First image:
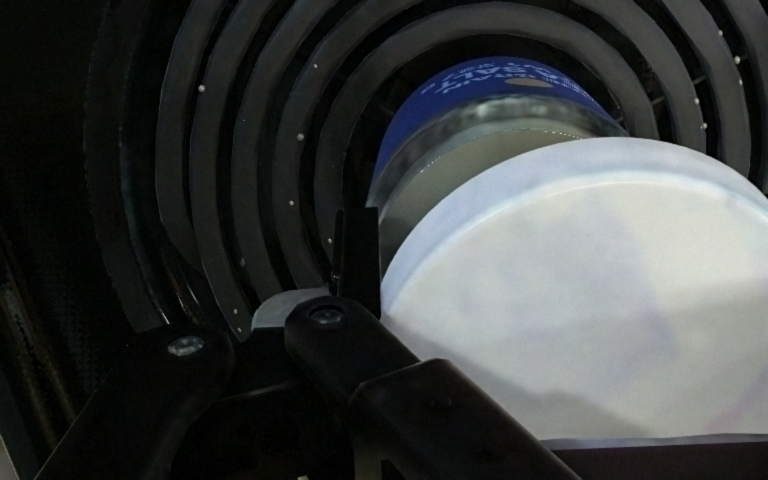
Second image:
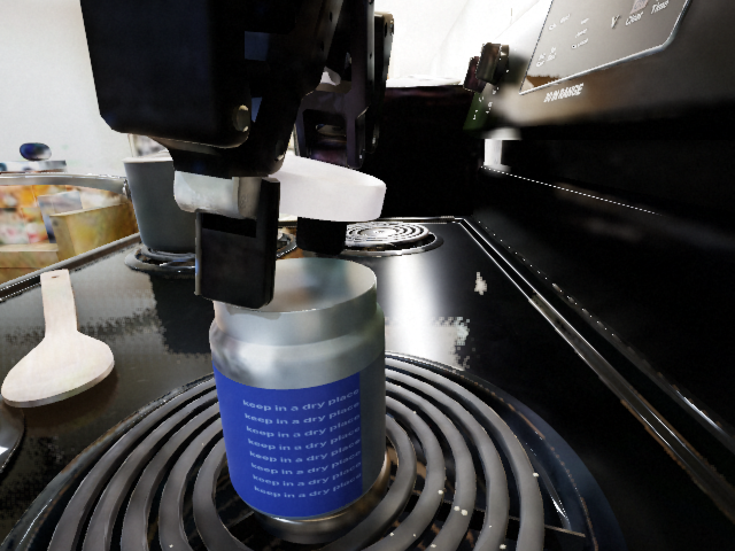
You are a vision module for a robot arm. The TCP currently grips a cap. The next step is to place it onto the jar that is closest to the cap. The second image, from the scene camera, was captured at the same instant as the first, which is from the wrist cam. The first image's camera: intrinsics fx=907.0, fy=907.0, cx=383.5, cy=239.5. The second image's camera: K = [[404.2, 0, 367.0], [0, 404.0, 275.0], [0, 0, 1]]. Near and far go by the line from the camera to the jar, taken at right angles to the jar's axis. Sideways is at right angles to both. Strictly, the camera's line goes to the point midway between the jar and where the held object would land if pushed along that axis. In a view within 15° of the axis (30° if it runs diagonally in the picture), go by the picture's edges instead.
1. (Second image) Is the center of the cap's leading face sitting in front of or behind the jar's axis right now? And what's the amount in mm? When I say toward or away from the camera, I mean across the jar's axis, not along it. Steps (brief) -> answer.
The second image: leading end at [290, 195], jar at [296, 278]
The first image: leading end at [581, 328], jar at [523, 282]
Let g be the gap along the axis, d the offset away from the second image's camera, and s the offset to the right in the second image
s ≈ 0.4 mm
In the second image it looks 29.7 mm out along the axis: 0.95 g + 0.32 d = 29.7
In the first image it looks 6.6 mm across the axis (right is positive): 0.99 d + 0.16 s = 6.6
Solving: g = 29.0 mm, d = 6.6 mm
Answer: 6.6 mm behind

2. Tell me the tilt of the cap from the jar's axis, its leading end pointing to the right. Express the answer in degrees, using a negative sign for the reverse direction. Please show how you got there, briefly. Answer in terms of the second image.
Leading end at [290, 195]
10 mm back along its center line: [294, 167]
If it were straight, that would be at [287, 166]
The difference has a component of 7.0 px to the right
At about 2.92 px/mm, that's 7.0 / 2.92 = 2.4 mm
Its rear end leans asin(2.4 / 10) = 14° that way, so its leading end points to the left
Answer: -14
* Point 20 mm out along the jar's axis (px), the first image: [535, 322]
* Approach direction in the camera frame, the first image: [0.04, -0.29, 0.96]
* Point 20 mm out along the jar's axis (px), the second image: [291, 224]
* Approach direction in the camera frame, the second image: [0.03, 0.95, 0.32]
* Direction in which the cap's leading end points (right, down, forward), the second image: [-0.21, 0.93, 0.31]
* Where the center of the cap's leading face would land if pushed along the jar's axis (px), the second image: [297, 273]
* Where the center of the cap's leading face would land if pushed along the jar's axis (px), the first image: [556, 268]
